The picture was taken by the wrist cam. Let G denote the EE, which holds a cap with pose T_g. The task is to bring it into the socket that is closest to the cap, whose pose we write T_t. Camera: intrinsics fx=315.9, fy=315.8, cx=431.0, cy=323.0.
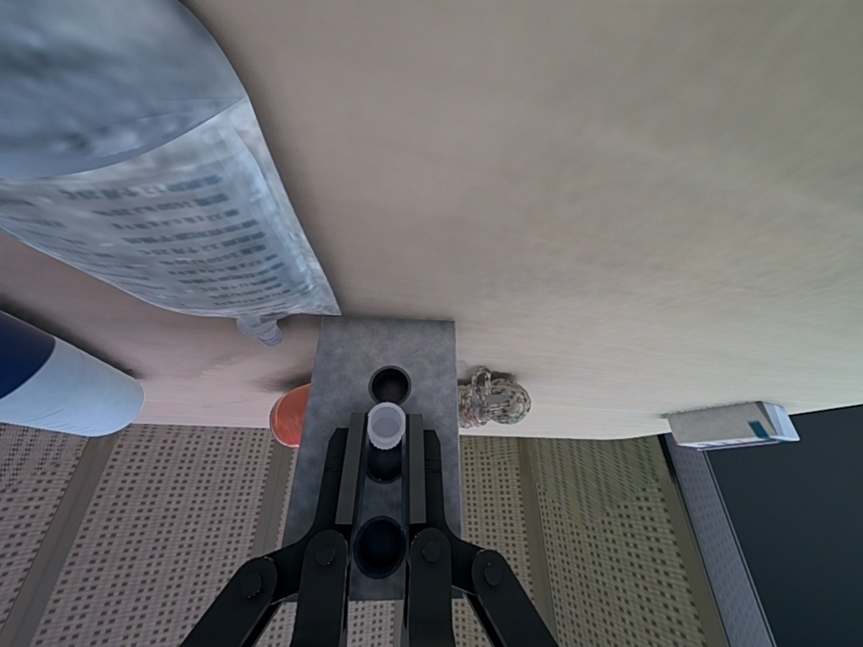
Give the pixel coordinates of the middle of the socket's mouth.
[385, 457]
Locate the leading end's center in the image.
[385, 432]
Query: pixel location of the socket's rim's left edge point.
[364, 457]
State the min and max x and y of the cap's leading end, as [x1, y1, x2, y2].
[368, 415, 402, 450]
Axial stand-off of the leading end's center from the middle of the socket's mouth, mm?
Can't tell exactly from nearly end-on: roughly 0 to 16 mm. A look from the side would help.
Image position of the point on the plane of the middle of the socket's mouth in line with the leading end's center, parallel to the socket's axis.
[386, 435]
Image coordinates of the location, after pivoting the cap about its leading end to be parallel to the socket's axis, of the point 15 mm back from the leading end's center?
[383, 427]
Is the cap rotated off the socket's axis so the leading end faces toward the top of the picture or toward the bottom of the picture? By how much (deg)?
down, 6°
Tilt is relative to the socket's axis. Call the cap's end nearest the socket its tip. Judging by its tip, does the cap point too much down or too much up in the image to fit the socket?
down
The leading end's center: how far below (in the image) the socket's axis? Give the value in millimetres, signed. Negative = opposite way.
-9
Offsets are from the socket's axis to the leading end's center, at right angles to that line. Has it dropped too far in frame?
No
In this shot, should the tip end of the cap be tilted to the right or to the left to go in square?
It should be tilted to the right.
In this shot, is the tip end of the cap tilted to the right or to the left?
It's tilted to the left.
